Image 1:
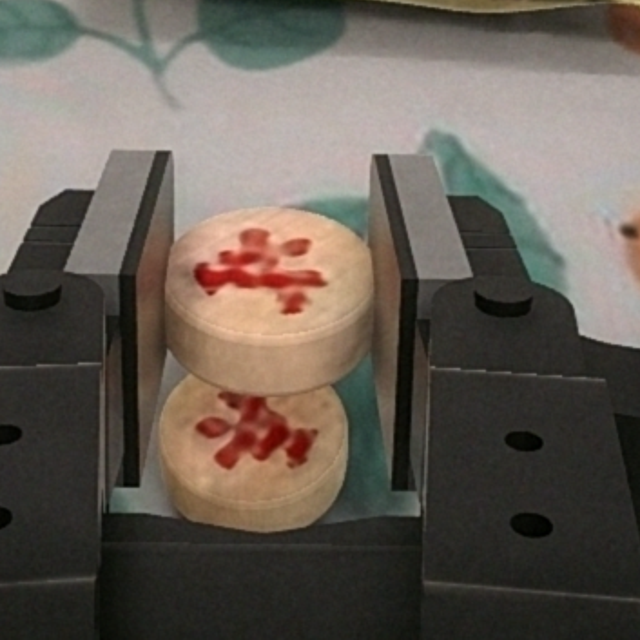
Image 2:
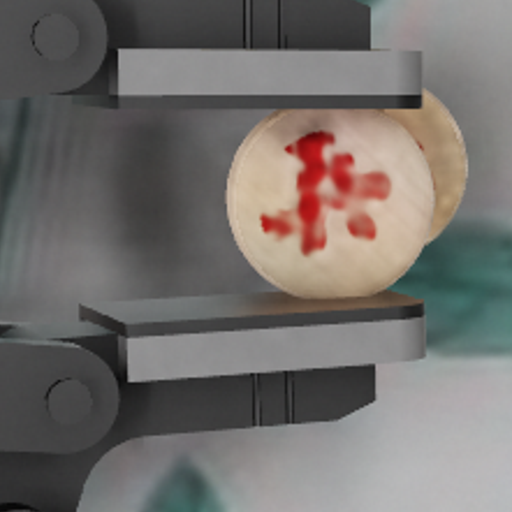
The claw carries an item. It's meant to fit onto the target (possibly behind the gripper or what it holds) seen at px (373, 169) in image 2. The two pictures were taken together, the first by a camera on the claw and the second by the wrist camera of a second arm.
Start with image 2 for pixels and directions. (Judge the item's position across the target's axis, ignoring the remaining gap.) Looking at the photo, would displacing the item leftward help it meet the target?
No
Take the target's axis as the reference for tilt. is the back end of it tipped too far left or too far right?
right
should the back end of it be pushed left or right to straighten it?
left
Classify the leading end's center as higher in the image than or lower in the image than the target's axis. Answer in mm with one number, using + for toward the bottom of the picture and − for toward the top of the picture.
+2.2
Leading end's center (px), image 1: (269, 330)
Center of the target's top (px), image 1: (253, 421)
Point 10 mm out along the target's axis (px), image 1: (252, 371)
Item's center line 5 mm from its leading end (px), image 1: (269, 295)
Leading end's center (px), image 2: (325, 197)
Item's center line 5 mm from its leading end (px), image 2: (330, 199)
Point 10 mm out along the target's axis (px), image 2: (372, 173)
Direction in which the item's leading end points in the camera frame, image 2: [-0.19, -0.17, 0.97]
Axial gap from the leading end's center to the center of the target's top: 23.8 mm
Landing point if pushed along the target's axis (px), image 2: (332, 185)
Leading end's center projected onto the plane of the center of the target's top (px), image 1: (269, 456)
